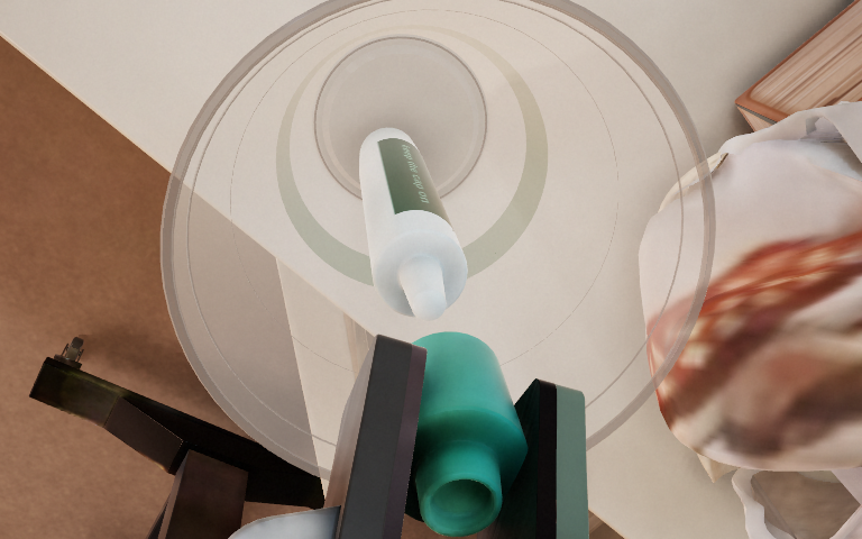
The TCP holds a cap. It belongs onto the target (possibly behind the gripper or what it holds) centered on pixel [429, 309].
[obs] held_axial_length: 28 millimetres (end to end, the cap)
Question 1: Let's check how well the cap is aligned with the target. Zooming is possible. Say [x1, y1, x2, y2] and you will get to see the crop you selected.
[310, 219, 630, 539]
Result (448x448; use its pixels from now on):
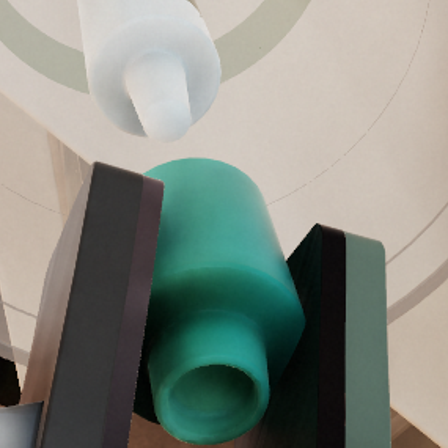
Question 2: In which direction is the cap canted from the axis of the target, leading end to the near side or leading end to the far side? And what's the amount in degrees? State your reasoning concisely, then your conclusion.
Leading end at x=186, y=226
20 mm back along its center line: x=204, y=346
If it were straight, that would be at x=211, y=334
The difference has a component of 10.5 px to the far side
At about 8.95 px/mm, that's 10.5 / 8.95 = 1.2 mm
Its back end leans asin(1.2 / 20) = 3° that way, so its leading end points to the near side
Final answer: near side, 3 degrees
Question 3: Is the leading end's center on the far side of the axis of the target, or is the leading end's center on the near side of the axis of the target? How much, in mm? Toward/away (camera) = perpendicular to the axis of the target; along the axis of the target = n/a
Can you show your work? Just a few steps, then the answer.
Leading end at x=186, y=226, target at x=167, y=126
Gap along the axis ≈ 17.9 mm
Pushed straight on, it lands at x=169, y=153
Its miss has a component of 27.0 px to the far side
Scale that way ≈ 7.37 px/mm
Offset = 27.0 / 7.37 = 3.7 mm
Final answer: far side, 3.7 mm
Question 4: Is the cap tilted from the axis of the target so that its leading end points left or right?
right
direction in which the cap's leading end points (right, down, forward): [-0.07, -0.44, 0.90]
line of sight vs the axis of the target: 26 degrees
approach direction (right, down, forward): [-0.10, -0.38, 0.92]
